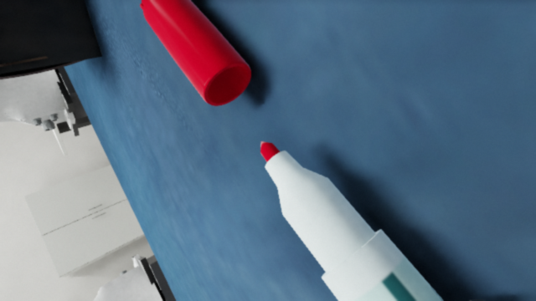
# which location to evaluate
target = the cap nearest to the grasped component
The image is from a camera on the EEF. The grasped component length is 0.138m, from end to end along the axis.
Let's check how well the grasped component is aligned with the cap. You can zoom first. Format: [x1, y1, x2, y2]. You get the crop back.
[130, 30, 390, 290]
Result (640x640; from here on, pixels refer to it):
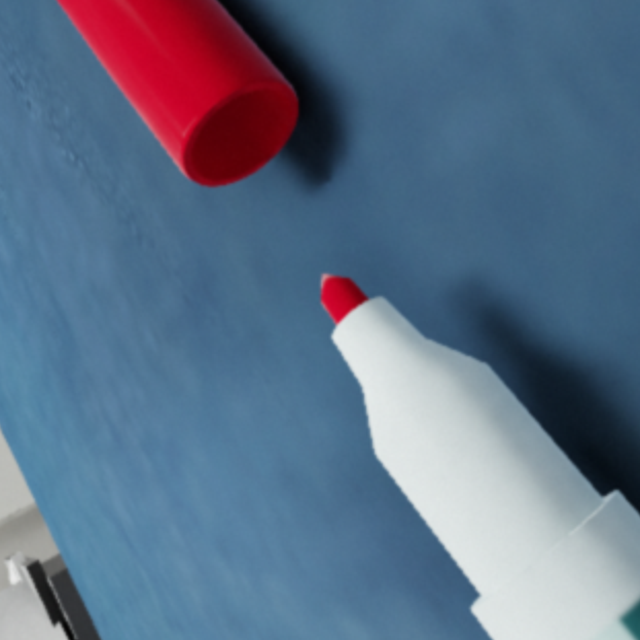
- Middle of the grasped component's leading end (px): [322, 273]
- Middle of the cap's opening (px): [242, 136]
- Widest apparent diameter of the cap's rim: 117 px
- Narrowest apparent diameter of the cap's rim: 68 px
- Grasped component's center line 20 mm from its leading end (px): [441, 422]
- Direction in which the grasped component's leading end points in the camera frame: [-0.59, -0.73, 0.35]
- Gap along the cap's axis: 22 mm
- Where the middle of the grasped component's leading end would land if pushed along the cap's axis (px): [212, 134]
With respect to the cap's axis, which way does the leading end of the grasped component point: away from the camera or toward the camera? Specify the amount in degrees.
0°
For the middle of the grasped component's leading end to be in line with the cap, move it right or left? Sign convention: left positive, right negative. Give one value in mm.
-3
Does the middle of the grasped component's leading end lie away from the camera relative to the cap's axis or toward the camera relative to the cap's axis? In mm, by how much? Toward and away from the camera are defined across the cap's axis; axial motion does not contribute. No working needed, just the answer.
Toward, 4 mm
